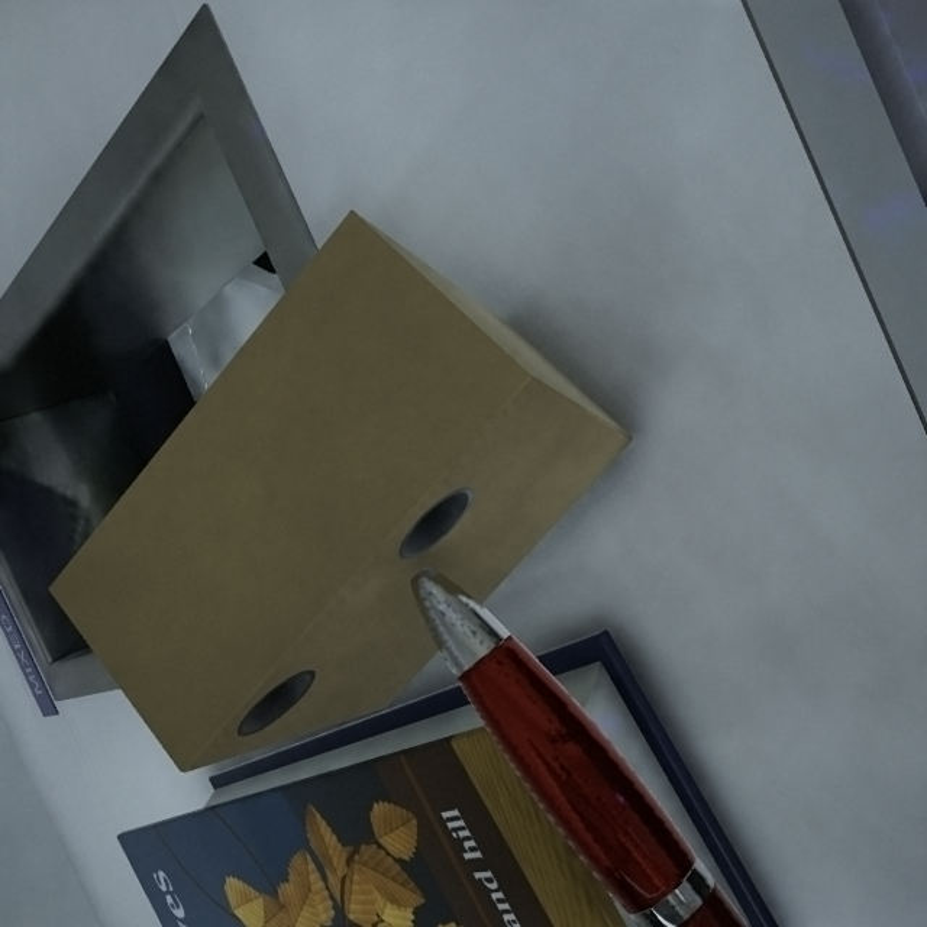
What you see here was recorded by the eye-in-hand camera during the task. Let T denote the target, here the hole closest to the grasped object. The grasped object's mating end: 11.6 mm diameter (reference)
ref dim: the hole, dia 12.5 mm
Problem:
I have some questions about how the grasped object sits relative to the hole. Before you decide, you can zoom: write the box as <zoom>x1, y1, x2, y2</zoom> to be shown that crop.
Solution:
<zoom>230, 420, 670, 860</zoom>
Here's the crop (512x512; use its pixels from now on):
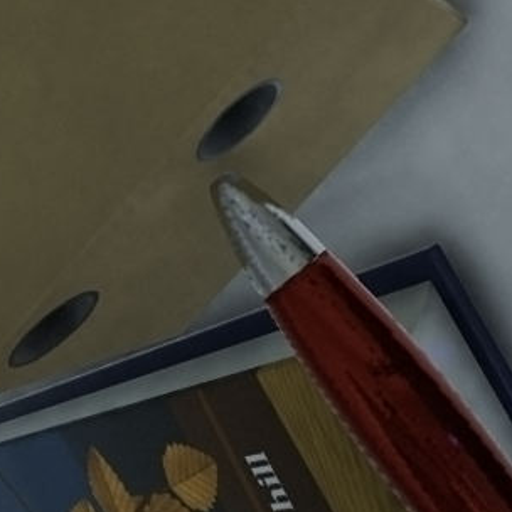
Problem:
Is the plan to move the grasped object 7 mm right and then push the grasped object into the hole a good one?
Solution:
Not yet. Tilt the grasped object's rear end 5° right and 9° closer to the camera, pivoting on its leading end. Then make that move, and guide it straight in.
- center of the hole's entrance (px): (240, 120)
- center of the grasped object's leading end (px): (219, 178)
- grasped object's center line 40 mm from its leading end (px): (428, 444)
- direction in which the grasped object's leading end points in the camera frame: [-0.62, -0.76, 0.19]
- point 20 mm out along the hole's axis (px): (349, 235)
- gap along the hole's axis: 4 mm
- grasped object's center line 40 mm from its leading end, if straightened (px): (450, 430)
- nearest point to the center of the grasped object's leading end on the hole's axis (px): (259, 140)
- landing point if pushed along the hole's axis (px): (200, 157)
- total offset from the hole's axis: 7 mm
